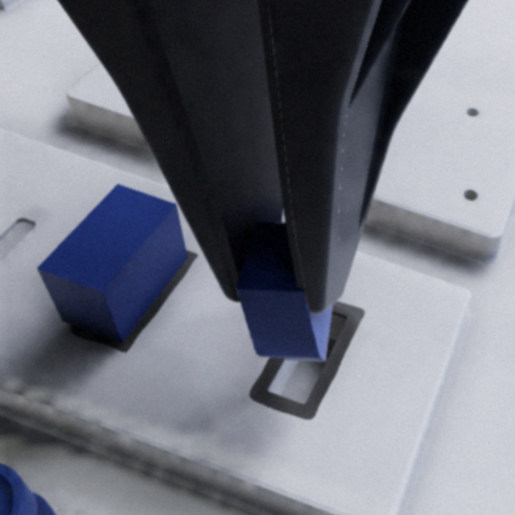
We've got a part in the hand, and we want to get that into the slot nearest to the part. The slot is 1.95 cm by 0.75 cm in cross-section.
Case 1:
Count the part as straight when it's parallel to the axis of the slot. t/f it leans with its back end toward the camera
true

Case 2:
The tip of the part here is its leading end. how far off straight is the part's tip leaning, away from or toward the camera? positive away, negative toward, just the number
+17°

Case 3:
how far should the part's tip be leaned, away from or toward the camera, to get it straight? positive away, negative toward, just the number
-17°

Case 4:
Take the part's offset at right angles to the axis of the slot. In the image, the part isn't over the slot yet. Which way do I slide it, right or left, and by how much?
Left, 1 mm

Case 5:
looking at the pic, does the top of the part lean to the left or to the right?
left

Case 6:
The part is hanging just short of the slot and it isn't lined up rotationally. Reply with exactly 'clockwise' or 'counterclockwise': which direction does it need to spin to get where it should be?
clockwise

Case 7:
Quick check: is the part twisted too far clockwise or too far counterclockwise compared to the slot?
counterclockwise
